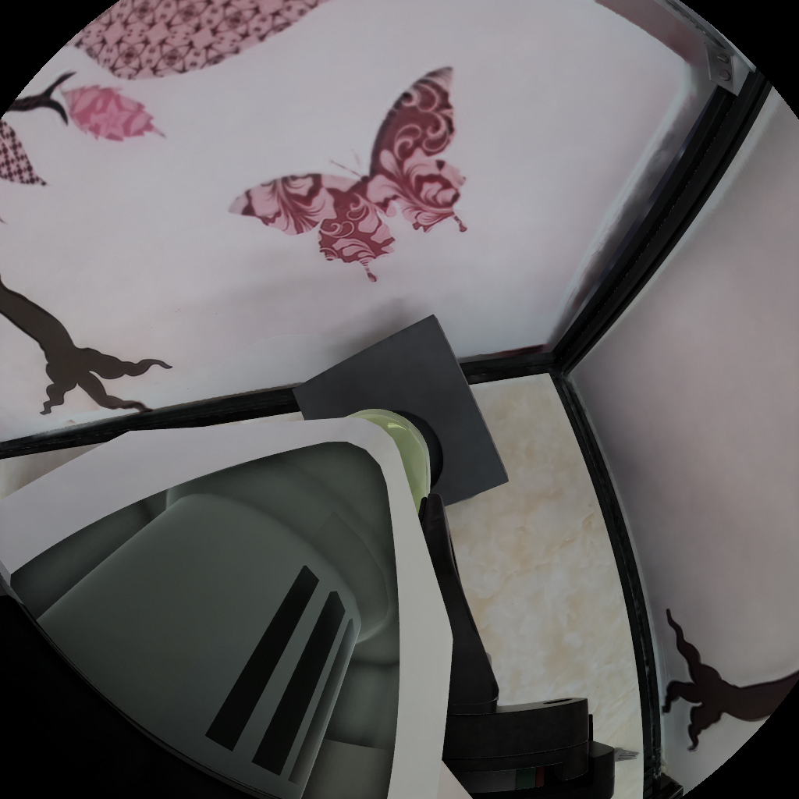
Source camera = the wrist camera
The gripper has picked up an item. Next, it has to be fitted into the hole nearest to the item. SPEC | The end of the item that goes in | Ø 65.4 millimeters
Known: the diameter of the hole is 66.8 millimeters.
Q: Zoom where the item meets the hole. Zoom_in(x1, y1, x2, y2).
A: zoom_in(280, 350, 510, 580)
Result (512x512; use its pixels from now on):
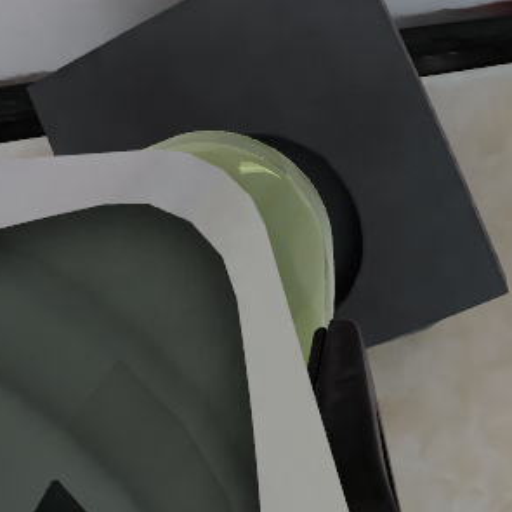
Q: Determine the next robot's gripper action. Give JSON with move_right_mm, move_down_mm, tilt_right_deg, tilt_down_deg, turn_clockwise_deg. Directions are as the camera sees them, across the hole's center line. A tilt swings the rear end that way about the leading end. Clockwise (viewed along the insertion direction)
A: {"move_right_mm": 2.4, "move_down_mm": 7.3, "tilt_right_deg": -2, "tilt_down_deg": -12, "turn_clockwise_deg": 0}
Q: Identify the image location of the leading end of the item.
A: [222, 235]
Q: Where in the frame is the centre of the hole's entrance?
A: [256, 239]
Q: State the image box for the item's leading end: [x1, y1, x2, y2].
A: [119, 130, 332, 330]
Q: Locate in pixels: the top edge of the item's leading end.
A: [214, 129]
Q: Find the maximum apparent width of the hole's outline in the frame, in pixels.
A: 214 px
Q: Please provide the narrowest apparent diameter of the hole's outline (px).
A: 198 px
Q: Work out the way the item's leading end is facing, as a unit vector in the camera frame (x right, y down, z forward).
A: [0.22, -0.27, 0.94]
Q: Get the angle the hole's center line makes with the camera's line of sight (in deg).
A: 21 degrees
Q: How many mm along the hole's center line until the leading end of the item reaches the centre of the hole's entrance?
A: 27.0 mm
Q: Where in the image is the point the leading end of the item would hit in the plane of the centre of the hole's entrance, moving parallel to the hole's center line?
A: [249, 216]
